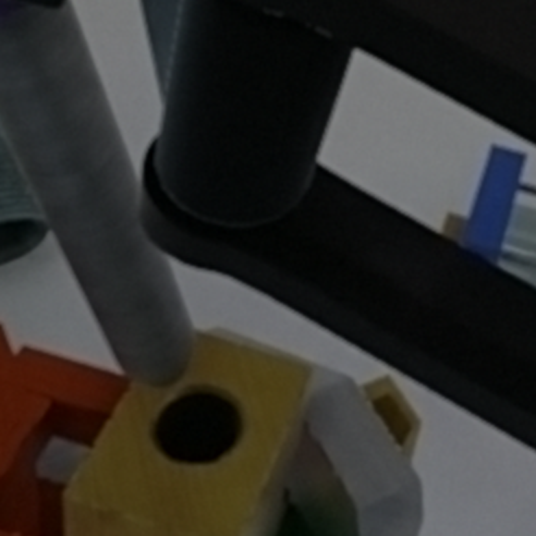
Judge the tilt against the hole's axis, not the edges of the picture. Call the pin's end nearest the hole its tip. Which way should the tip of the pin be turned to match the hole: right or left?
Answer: Left
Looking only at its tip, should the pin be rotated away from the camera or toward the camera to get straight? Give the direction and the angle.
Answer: Toward the camera, 7°
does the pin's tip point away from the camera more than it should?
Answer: yes
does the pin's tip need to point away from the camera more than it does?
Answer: no
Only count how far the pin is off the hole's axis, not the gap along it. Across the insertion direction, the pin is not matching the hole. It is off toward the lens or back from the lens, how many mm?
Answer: Back from the lens, 1.7 mm.
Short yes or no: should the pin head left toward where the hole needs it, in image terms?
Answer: No
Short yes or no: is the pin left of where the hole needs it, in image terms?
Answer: Yes
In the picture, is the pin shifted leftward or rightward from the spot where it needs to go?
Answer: It's shifted leftward.
